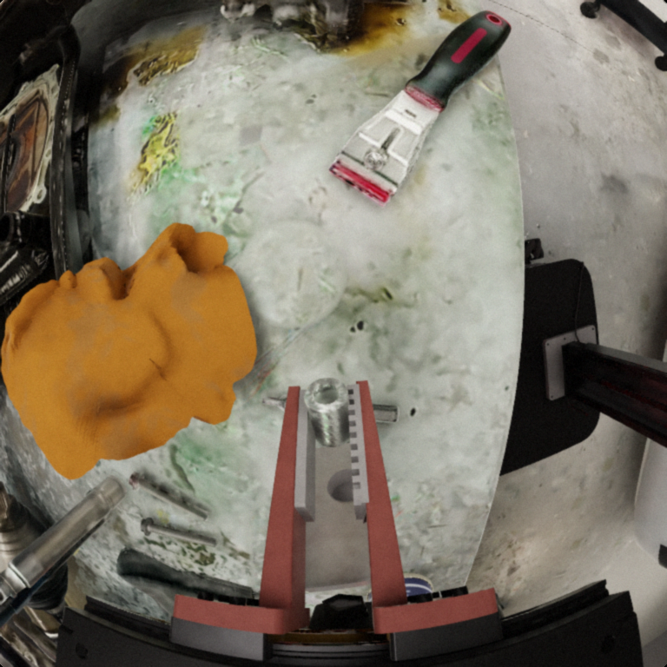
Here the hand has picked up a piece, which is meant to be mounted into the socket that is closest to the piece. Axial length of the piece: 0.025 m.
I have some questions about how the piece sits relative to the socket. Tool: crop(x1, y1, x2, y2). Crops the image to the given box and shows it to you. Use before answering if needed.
crop(250, 350, 420, 520)
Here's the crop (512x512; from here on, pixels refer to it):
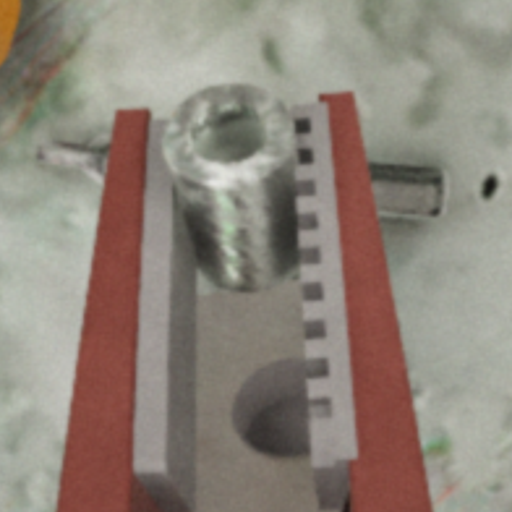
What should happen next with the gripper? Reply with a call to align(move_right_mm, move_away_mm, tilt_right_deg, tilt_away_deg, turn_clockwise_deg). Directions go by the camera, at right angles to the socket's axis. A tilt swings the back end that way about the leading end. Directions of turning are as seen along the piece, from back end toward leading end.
align(0.3, -2.4, 0, 5, 0)
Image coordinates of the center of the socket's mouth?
(290, 409)
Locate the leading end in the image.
(252, 249)
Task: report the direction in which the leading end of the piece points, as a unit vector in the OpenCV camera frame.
[0.10, 0.72, 0.69]
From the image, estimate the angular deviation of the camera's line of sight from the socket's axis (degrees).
24 degrees
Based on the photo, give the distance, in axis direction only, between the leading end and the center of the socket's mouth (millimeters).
44.5 mm
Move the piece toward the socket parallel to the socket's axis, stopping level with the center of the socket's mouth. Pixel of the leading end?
(285, 397)
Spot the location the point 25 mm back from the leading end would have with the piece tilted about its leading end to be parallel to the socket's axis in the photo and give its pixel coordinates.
(224, 118)
